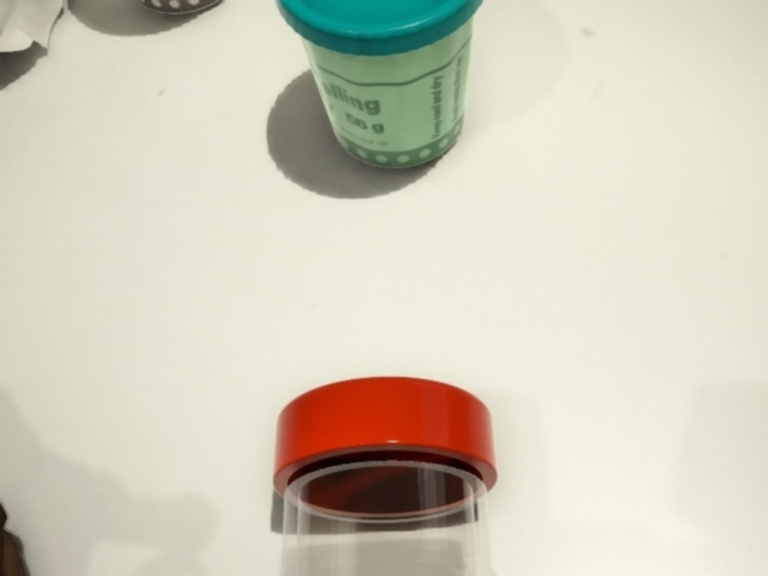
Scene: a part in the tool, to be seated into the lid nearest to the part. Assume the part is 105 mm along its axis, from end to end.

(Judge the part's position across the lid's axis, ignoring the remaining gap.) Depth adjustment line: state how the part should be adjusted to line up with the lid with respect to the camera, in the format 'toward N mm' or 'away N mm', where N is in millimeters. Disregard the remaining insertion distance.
away 5.9 mm
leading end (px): (385, 493)
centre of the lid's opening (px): (385, 483)
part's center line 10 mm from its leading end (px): (386, 547)
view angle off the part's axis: 73°
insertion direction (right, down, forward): [-0.02, -0.87, 0.50]
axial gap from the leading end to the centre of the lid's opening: 3.9 mm
